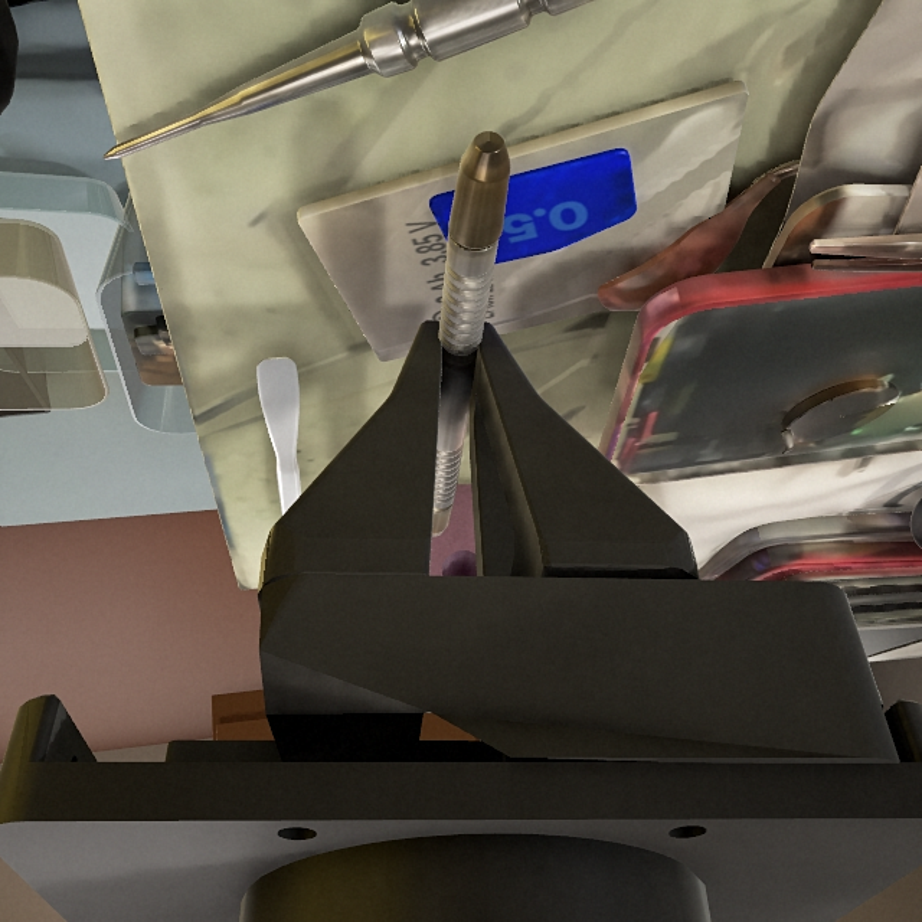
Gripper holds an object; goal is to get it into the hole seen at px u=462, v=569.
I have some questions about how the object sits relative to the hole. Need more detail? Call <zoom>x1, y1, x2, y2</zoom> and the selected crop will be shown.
<zoom>350, 450, 550, 650</zoom>
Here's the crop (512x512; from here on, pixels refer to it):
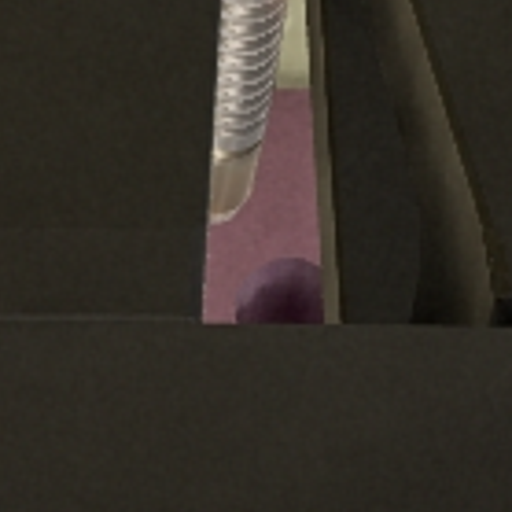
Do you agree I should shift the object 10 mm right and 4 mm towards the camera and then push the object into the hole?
Yes. It's already straight, so go ahead.
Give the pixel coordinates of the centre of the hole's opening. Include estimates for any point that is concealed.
(288, 307)
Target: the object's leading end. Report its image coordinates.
(213, 198)
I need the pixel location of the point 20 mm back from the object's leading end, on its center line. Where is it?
(224, 122)
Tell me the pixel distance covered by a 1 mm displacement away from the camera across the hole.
8.5
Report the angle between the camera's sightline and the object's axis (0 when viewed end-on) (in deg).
22
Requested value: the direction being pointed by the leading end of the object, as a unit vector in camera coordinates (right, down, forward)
[-0.08, 0.44, 0.90]
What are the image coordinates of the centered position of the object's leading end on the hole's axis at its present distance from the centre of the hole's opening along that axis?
(301, 247)
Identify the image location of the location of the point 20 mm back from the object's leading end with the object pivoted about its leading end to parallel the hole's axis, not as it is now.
(222, 120)
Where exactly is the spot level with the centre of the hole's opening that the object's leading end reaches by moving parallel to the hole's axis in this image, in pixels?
(206, 261)
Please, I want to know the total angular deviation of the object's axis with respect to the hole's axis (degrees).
1
